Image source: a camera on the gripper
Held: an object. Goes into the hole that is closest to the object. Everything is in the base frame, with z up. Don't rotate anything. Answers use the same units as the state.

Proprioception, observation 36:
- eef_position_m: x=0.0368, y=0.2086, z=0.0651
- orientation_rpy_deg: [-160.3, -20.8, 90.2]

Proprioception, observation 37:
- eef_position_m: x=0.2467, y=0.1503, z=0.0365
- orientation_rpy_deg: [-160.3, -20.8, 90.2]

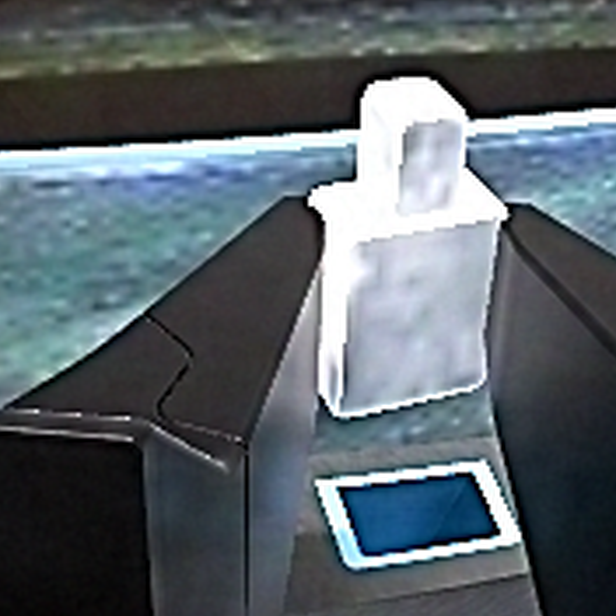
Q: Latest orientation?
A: [-160.3, -20.8, 90.2]
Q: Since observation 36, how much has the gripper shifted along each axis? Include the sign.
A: x=0.2099, y=-0.0583, z=-0.0286
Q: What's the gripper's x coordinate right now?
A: 0.2467 m
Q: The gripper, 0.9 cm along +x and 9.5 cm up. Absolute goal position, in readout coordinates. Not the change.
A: x=0.2557, y=0.1503, z=0.1315
